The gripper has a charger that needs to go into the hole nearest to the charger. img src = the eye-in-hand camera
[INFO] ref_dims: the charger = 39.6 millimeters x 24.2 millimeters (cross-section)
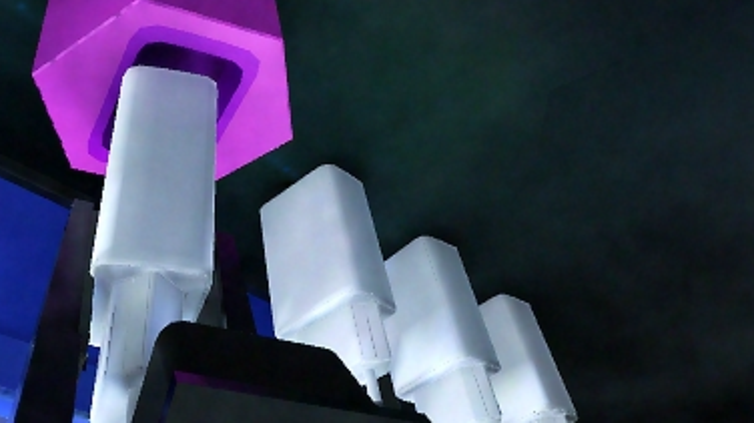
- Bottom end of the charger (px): (161, 118)
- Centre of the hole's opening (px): (169, 109)
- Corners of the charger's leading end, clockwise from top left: (126, 58), (222, 75), (192, 169), (108, 157)
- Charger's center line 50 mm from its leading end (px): (143, 293)
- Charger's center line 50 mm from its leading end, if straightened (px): (159, 287)
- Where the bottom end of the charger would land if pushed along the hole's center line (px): (162, 109)

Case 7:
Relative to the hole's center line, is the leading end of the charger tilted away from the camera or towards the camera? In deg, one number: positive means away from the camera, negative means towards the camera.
-3.1

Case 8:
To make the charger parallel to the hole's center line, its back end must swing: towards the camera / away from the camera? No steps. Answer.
Towards

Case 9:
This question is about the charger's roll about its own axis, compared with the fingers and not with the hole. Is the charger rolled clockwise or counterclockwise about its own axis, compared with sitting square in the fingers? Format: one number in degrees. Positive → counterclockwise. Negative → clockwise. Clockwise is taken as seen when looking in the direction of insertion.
8.3

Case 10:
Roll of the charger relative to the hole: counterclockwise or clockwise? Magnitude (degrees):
Counterclockwise, 9.8°

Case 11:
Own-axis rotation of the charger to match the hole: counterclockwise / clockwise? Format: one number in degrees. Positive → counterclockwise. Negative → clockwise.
-9.8
